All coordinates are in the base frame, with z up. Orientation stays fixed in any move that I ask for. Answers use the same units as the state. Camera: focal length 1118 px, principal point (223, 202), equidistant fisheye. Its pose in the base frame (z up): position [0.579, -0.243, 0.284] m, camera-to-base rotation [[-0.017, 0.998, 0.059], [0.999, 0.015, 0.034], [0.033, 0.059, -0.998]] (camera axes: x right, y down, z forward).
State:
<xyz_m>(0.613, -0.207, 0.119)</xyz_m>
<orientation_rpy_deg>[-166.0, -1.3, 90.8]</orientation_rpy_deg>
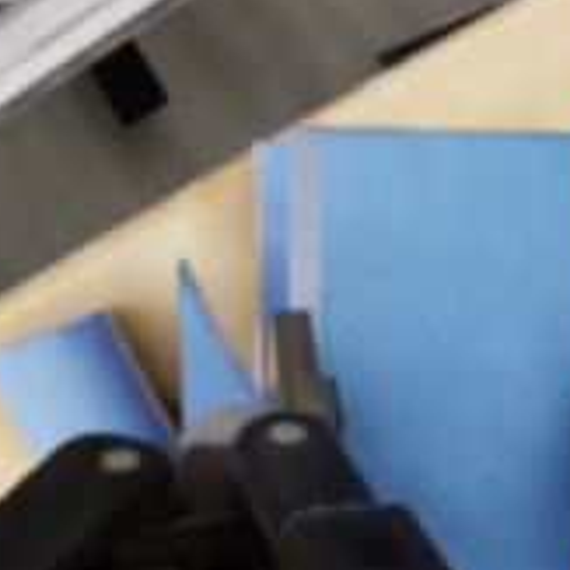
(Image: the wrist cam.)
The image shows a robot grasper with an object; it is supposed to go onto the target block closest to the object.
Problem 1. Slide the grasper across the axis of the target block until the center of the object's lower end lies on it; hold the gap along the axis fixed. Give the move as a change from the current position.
(0.003, 0.000, 0.000)

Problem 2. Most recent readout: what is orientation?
[-166.0, -1.3, 90.8]
